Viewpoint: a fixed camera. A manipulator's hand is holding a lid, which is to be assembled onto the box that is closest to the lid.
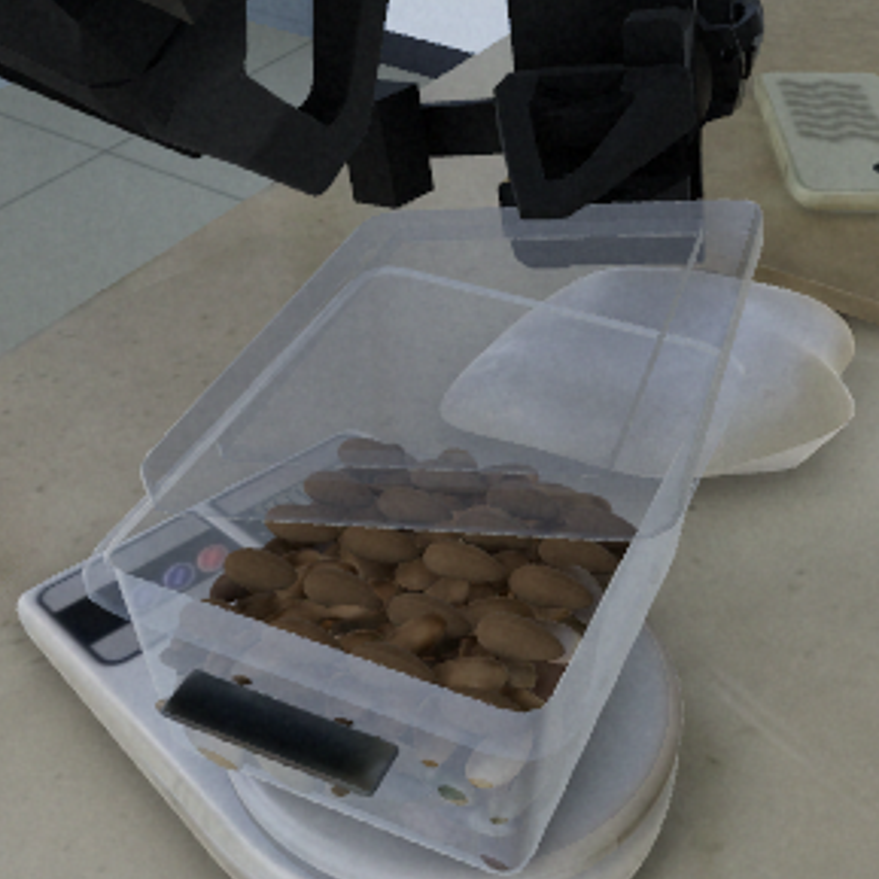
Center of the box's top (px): (442,447)
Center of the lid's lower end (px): (488,354)
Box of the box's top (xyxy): [85, 260, 737, 732]
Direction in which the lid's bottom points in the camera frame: [0.16, 0.82, 0.54]
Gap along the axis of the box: 23.9 mm
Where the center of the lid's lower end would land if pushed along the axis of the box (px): (485,425)
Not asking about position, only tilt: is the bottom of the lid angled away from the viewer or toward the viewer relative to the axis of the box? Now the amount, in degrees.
8.8 degrees toward
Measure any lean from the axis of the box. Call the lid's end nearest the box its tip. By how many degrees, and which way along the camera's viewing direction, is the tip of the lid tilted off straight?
8.8° toward the camera
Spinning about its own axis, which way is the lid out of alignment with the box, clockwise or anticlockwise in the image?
It's out anticlockwise.
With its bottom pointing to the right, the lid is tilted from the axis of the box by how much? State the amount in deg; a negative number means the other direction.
9.2
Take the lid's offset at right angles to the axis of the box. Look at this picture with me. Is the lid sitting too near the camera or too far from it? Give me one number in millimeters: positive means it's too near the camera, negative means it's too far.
-10.2 mm
